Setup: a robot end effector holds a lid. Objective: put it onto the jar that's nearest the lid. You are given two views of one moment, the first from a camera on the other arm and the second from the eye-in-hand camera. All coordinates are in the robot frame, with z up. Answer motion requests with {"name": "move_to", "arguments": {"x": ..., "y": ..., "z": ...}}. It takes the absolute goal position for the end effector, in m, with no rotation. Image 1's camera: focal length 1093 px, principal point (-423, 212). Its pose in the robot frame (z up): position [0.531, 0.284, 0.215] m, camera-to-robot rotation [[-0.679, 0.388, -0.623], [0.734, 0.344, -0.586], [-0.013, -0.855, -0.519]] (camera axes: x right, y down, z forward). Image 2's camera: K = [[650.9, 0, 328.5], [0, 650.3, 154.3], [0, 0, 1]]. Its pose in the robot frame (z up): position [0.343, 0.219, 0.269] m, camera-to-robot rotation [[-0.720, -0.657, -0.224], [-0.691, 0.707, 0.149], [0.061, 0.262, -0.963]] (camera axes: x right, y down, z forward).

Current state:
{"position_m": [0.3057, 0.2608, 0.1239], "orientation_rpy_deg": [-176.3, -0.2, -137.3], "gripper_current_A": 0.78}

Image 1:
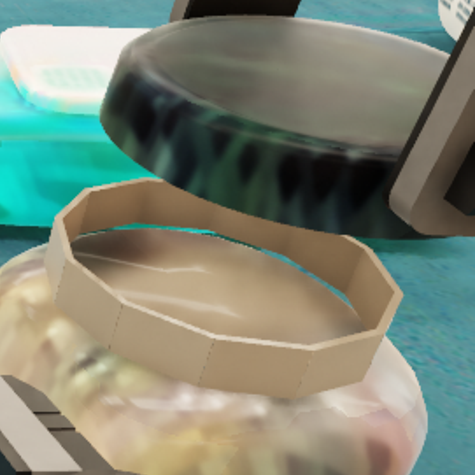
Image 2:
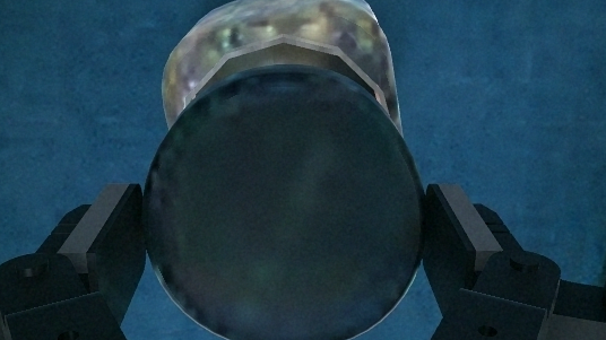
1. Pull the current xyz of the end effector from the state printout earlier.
[0.3057, 0.2608, 0.1239]
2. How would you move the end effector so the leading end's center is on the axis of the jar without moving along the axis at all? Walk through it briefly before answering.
Now at [0.3057, 0.2608, 0.1239]
Move by [0.0049, -0.0046, 0.0000]
x: 0.3057 + 0.0049 = 0.3106
y: 0.2608 - 0.0046 = 0.2562
z: 0.1239 + 0.0000 = 0.1239
Answer: {"name": "move_to", "arguments": {"x": 0.3106, "y": 0.2562, "z": 0.1239}}
